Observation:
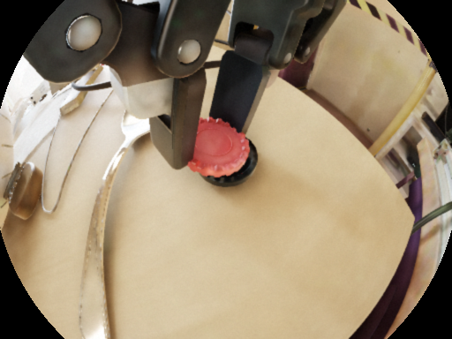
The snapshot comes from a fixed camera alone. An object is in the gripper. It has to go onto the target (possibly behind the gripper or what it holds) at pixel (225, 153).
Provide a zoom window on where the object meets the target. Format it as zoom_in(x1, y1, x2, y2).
zoom_in(140, 60, 320, 240)
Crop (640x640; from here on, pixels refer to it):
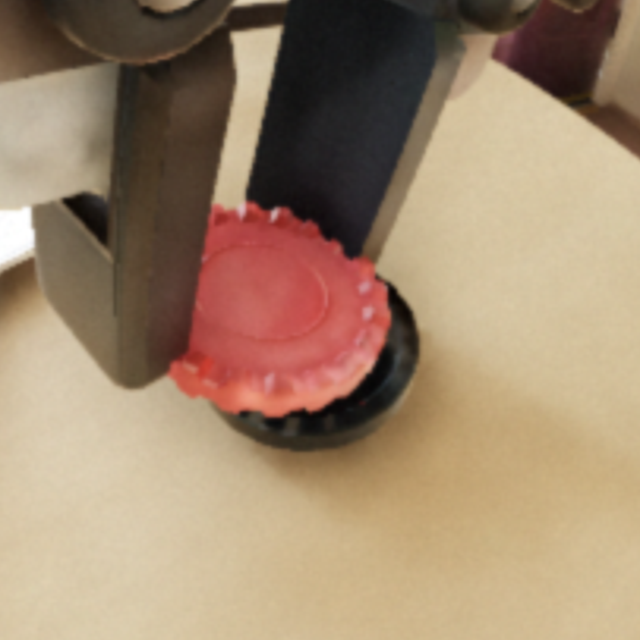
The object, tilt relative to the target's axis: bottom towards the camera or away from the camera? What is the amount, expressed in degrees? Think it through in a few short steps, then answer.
Bottom at (256, 311)
10 mm back along its center line: (270, 251)
If it were straight, that would be at (250, 254)
The difference has a component of 3.9 px away from the camera
At about 6.2 px/mm, that's 3.9 / 6.2 = 0.6 mm
Its upper end leans asin(0.6 / 10) = 3° that way, so its bottom points towards the camera
So: 3° towards
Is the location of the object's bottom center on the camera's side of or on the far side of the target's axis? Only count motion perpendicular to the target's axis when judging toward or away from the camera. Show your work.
Bottom at (256, 311), target at (305, 331)
Gap along the axis ≈ 7.5 mm
Pushed straight on, it lands at (260, 346)
Its miss has a component of 12.7 px towards the camera
Scale that way ≈ 5.85 px/mm
Offset = 12.7 / 5.85 = 2.2 mm
So: camera's side
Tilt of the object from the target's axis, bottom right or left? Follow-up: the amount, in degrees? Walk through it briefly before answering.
Bottom at (256, 311)
10 mm back along its center line: (270, 251)
If it were straight, that would be at (250, 254)
The difference has a component of 20.0 px right
At about 8.95 px/mm, that's 20.0 / 8.95 = 2.2 mm
Its upper end leans asin(2.2 / 10) = 13° that way, so its bottom points left
So: 13° left
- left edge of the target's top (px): (189, 337)
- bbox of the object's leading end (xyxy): [127, 230, 378, 419]
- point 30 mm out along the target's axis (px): (306, 149)
